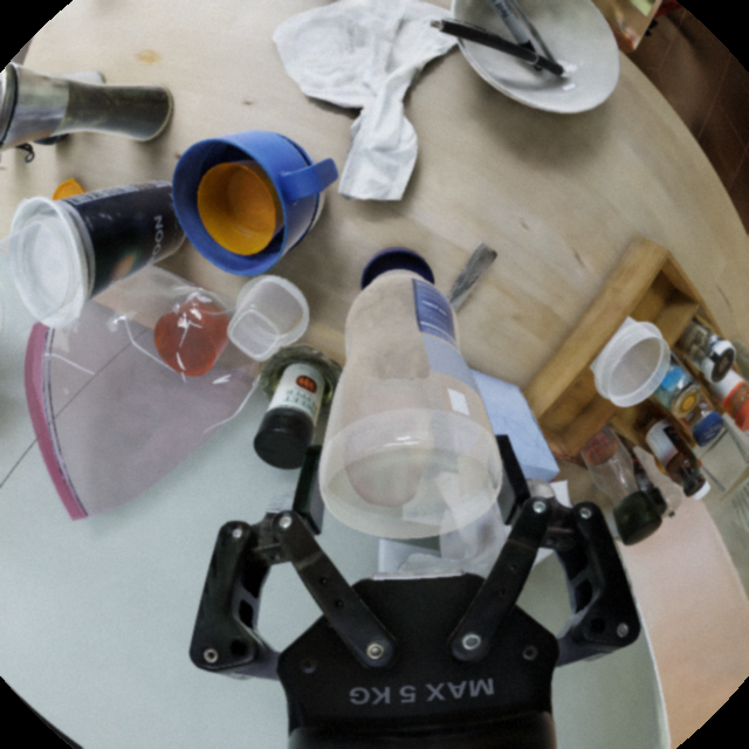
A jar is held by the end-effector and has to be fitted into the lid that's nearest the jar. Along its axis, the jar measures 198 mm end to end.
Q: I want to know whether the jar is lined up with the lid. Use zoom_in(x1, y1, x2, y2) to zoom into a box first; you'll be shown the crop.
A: zoom_in(240, 200, 570, 530)
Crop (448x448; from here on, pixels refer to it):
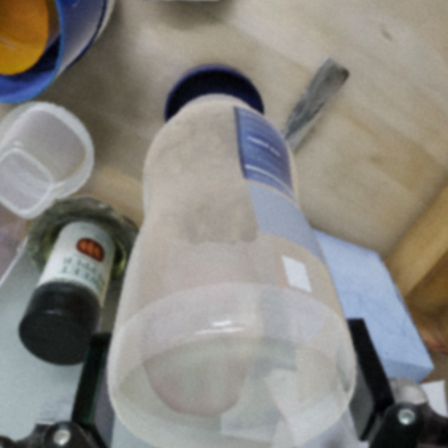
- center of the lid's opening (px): (214, 116)
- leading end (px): (216, 137)
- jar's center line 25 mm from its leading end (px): (217, 155)
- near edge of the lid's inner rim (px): (209, 70)
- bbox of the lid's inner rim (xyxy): [167, 70, 261, 158]
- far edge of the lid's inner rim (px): (218, 159)

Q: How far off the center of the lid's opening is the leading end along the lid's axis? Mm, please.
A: Unclear from this far: probably 1 to 32 mm. A closer look would help.
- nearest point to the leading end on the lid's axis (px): (214, 120)
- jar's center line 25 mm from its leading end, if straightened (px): (217, 152)
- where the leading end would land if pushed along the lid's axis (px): (215, 133)

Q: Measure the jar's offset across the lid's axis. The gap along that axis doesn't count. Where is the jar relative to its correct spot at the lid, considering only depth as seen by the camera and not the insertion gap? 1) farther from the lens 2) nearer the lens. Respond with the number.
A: 1

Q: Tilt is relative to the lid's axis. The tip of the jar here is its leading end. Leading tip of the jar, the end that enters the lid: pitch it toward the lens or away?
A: Away

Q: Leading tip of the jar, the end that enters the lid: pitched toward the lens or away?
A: Toward the lens

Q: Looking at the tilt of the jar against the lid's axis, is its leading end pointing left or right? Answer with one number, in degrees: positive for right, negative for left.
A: 0
